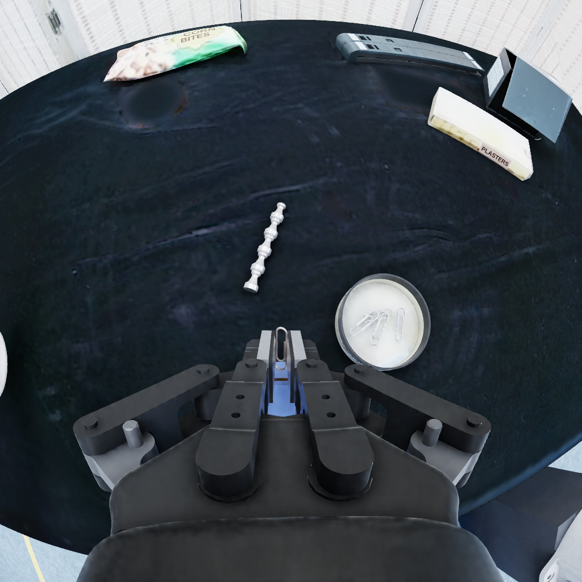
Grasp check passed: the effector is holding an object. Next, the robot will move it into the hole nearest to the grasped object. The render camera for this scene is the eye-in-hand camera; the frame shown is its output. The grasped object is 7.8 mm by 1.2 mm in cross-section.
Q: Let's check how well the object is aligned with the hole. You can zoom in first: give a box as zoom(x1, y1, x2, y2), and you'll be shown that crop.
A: zoom(240, 310, 340, 410)
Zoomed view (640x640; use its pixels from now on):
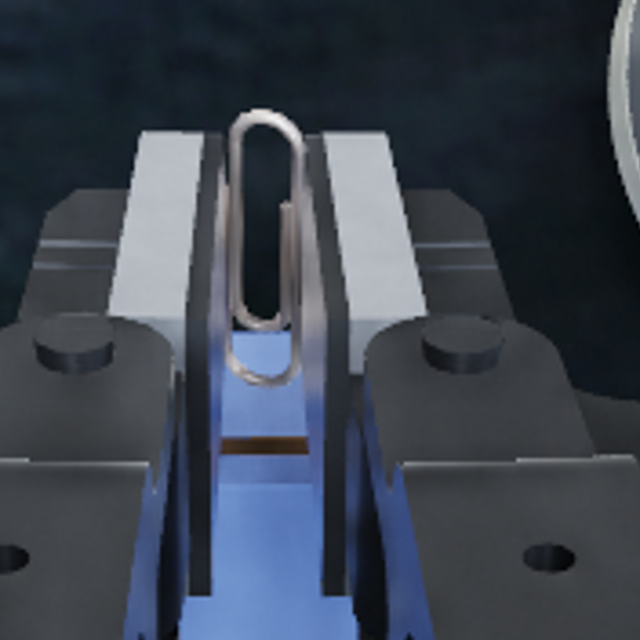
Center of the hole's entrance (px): (265, 446)
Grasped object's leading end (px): (260, 387)
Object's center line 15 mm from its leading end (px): (260, 247)
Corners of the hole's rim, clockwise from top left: (211, 437), (317, 436), (319, 454), (211, 455)
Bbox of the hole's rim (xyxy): [211, 436, 319, 455]
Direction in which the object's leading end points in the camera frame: [-0.02, 0.92, 0.38]
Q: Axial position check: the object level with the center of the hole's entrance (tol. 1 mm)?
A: No
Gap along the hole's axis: 8.0 mm
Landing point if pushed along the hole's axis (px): (260, 463)
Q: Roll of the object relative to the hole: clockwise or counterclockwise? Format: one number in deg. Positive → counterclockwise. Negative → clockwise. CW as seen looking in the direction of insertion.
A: -21.4
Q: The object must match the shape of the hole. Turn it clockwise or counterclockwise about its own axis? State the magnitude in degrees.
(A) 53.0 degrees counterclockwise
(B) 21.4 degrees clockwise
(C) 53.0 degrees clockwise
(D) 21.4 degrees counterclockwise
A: D
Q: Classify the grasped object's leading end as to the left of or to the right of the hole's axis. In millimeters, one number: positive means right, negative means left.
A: -0.4
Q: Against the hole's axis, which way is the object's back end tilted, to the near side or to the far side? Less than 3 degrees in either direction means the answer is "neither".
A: Near side
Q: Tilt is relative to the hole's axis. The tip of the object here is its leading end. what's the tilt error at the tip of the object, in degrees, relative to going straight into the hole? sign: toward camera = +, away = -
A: -9.6°
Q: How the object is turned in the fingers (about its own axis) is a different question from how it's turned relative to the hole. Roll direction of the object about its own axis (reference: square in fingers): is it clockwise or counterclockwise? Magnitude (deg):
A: 20.4 degrees clockwise
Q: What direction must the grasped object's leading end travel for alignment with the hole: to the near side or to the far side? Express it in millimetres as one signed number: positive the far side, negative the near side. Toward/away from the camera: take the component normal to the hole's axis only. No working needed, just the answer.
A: 3.3
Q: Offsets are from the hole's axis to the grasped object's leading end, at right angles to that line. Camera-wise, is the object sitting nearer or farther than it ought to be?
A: nearer
